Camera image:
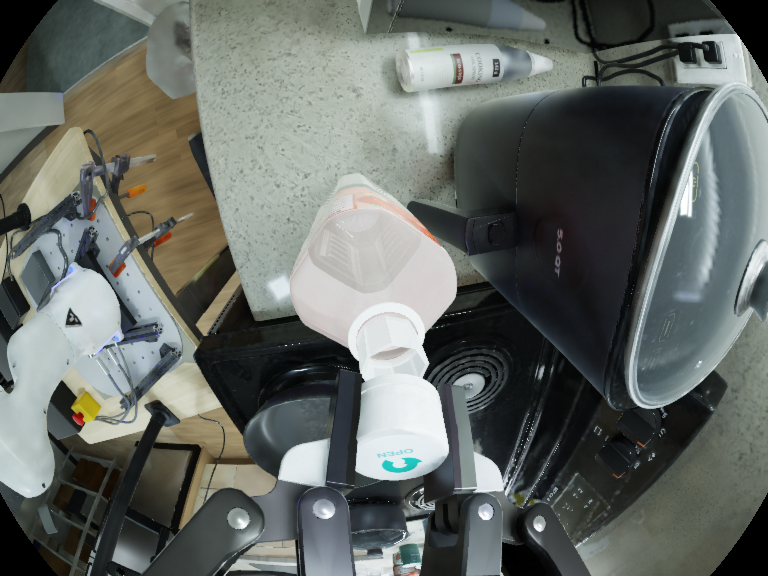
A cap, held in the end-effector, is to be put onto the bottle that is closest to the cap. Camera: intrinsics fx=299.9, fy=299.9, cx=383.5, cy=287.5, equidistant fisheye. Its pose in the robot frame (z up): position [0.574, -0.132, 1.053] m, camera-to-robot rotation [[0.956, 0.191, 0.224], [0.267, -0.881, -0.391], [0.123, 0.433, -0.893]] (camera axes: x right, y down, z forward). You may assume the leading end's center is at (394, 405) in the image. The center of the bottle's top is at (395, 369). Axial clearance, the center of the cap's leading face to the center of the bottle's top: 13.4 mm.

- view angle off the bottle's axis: 42.4°

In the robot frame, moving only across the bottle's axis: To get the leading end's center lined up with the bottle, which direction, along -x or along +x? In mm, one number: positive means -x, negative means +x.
-0.9

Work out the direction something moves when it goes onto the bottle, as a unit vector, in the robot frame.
[0.00, 0.00, -1.00]

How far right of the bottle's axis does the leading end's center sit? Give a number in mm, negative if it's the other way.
-3.0

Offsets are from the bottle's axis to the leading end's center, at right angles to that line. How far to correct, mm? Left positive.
-3.0 mm
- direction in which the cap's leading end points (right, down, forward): [-0.05, -0.45, 0.89]

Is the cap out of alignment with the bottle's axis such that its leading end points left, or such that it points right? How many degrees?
right, 4.1°
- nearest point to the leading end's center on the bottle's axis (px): (401, 395)

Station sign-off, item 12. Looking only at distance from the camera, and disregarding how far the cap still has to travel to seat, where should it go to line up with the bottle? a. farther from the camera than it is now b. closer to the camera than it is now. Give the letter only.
b

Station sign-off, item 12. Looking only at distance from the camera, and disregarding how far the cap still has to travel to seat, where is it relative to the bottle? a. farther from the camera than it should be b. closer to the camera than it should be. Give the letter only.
a
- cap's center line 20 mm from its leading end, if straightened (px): (404, 454)
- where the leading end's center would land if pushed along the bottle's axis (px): (388, 379)
